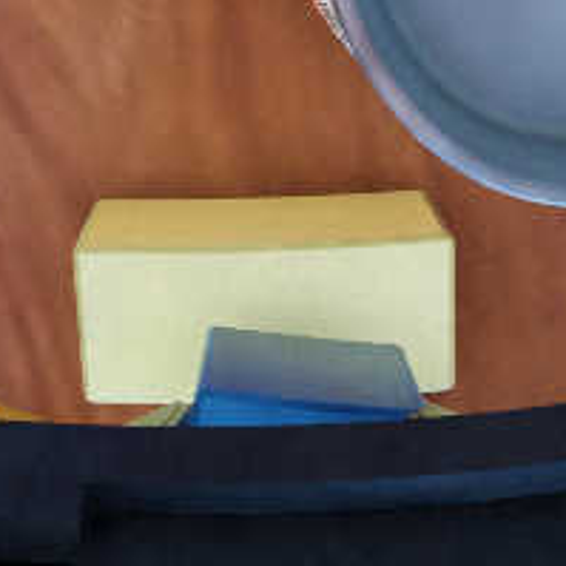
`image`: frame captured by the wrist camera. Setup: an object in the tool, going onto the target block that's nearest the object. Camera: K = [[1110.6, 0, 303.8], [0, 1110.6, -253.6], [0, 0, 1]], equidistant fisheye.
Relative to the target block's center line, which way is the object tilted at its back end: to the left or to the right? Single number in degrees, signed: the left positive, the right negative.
+1
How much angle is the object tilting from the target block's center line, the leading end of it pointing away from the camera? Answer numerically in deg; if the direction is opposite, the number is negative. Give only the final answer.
+4
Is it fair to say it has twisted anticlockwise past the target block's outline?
No
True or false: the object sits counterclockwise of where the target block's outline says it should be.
False.
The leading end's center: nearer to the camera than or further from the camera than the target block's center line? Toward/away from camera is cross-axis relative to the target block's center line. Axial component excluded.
Further
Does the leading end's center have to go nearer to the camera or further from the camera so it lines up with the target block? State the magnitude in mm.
Nearer, 10.9 mm
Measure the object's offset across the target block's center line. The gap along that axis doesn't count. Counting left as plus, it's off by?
-3.2 mm
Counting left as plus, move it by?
3.2 mm
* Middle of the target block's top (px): x=266, y=326
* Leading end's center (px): x=294, y=423
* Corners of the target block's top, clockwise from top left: x=70, y=246, x=455, y=234, x=455, y=391, x=83, y=404
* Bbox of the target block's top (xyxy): [70, 234, 455, 404]
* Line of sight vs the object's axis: 23°
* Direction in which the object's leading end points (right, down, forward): [-0.03, 0.21, 0.98]
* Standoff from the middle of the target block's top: 14.5 mm
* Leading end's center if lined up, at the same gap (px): x=268, y=362
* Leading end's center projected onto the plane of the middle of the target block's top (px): x=290, y=384
